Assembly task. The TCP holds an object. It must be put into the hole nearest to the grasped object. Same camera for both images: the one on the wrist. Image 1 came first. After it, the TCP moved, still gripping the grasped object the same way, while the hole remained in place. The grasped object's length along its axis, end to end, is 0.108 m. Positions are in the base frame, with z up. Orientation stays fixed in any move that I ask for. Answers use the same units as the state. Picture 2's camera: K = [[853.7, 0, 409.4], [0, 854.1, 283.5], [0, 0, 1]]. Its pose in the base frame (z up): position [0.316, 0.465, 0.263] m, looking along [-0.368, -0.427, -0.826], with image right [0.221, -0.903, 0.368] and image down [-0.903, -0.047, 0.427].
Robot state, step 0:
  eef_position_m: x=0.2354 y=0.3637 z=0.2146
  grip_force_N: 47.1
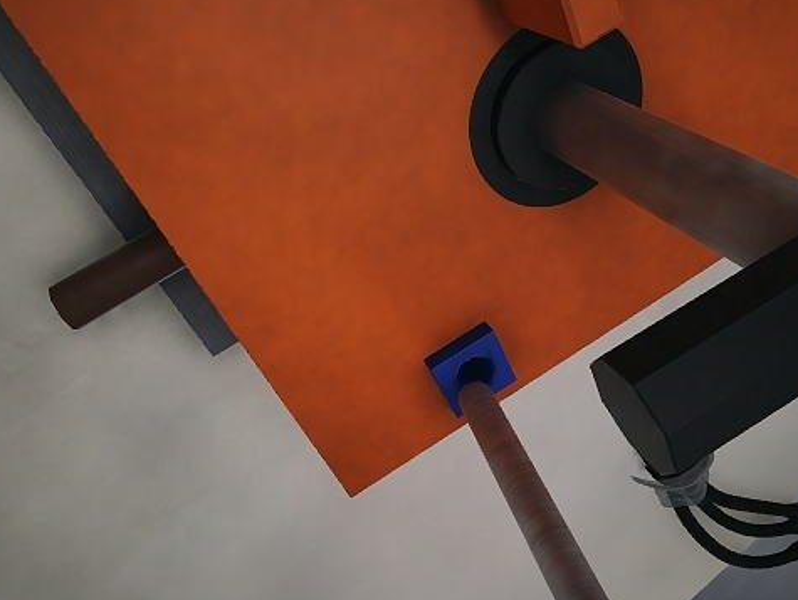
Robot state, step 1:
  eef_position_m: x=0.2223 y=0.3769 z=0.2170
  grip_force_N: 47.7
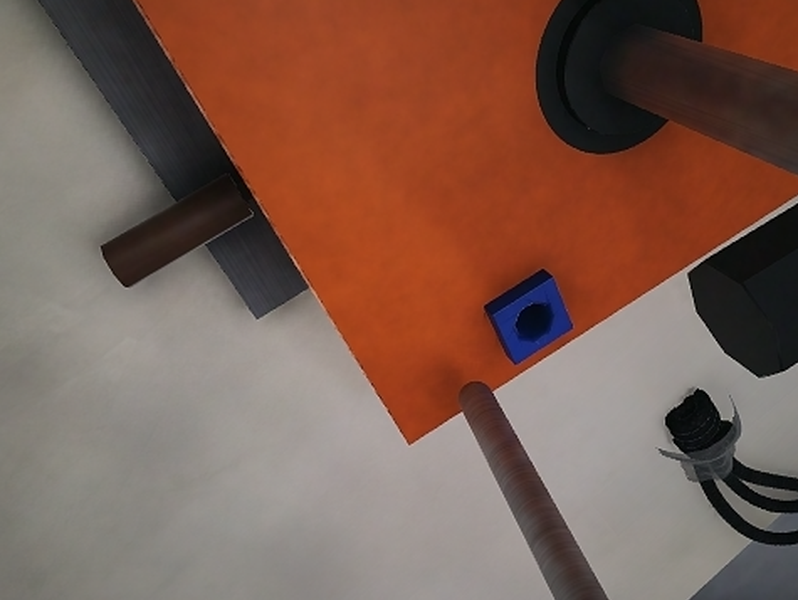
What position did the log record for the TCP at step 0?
x=0.2354 y=0.3637 z=0.2146

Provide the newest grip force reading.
47.7 N

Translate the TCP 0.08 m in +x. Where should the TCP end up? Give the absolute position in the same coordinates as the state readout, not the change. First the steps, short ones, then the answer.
Now at x=0.2223 y=0.3769 z=0.2170
Move by x=0.0800 y=0.0000 z=0.0000
x: 0.2223 + 0.0800 = 0.3023
y: 0.3769 + 0.0000 = 0.3769
z: 0.2170 + 0.0000 = 0.2170
Answer: x=0.3023 y=0.3769 z=0.2170
